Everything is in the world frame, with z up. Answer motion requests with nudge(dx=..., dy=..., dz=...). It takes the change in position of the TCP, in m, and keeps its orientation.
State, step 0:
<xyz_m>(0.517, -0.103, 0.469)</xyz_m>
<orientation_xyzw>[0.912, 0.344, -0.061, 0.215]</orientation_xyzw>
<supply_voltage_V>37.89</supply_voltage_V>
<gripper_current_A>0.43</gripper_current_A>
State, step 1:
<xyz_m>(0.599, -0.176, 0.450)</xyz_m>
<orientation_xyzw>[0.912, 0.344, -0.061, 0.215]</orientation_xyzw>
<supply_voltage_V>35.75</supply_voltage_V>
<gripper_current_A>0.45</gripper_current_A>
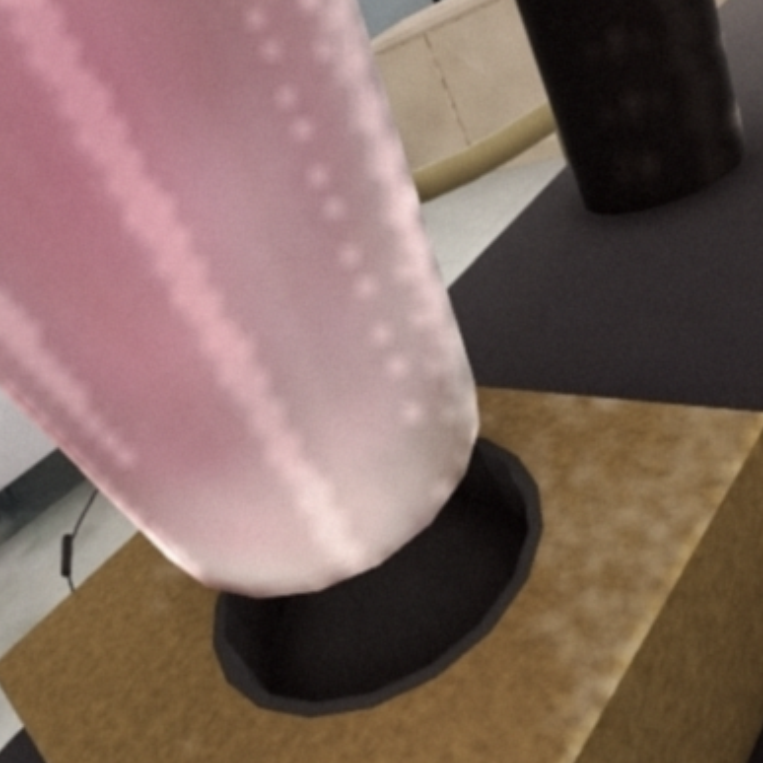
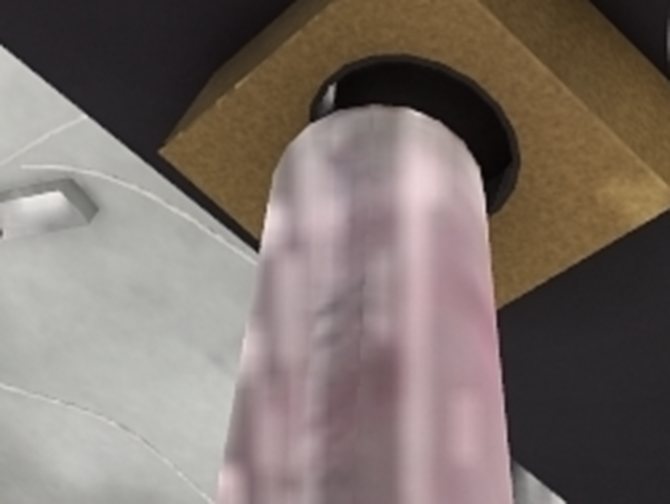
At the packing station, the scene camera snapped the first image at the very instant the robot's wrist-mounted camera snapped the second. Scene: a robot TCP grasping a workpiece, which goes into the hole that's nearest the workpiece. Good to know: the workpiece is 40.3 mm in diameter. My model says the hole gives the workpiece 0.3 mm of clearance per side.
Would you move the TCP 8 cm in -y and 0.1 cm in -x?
nudge(dx=-0.001, dy=-0.080, dz=0.000)
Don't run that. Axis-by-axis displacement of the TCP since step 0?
(0.082, -0.073, -0.019)
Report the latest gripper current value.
0.45 A
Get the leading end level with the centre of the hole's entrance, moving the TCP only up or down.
nudge(dx=0.000, dy=0.000, dz=-0.017)
